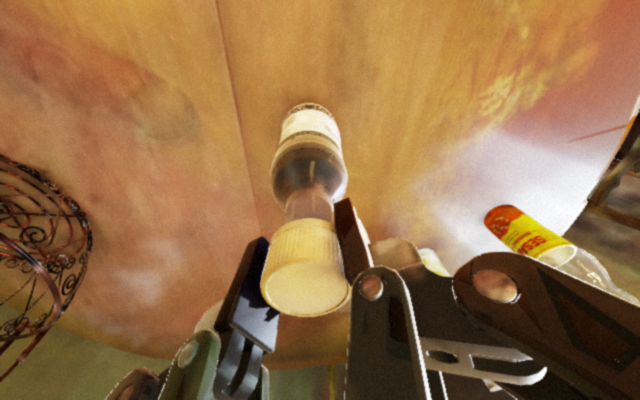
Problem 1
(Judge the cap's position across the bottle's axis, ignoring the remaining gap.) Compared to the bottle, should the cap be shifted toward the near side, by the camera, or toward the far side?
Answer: Toward the far side, 2 mm.
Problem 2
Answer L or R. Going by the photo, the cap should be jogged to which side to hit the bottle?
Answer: R
